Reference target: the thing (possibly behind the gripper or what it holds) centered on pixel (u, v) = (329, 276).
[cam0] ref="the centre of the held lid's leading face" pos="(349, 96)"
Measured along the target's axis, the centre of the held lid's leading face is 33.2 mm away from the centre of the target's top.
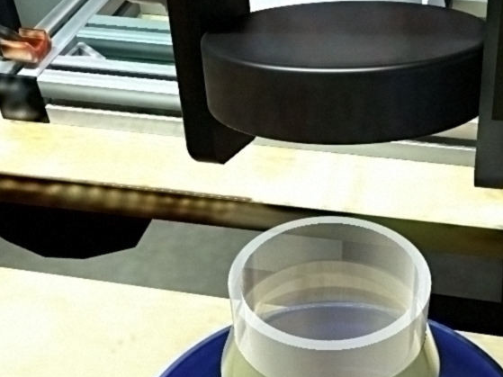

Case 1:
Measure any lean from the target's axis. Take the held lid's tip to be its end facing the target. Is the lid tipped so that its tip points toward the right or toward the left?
Its tip points toward the right.
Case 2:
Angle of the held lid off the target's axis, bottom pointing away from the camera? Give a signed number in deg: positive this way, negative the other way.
-11
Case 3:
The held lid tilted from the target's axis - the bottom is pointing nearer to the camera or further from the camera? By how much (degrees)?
11° nearer
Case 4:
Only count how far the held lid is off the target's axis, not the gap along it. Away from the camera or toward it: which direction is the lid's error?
Away from the camera.
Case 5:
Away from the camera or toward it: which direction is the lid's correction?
Toward the camera.
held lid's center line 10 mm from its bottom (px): (347, 37)
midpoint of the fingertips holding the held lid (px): (354, 172)
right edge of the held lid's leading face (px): (489, 92)
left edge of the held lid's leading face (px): (209, 99)
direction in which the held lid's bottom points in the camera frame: [0.02, 0.83, 0.56]
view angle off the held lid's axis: 73°
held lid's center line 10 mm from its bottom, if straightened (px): (349, 41)
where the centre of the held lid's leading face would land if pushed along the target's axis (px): (347, 243)
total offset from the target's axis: 11 mm
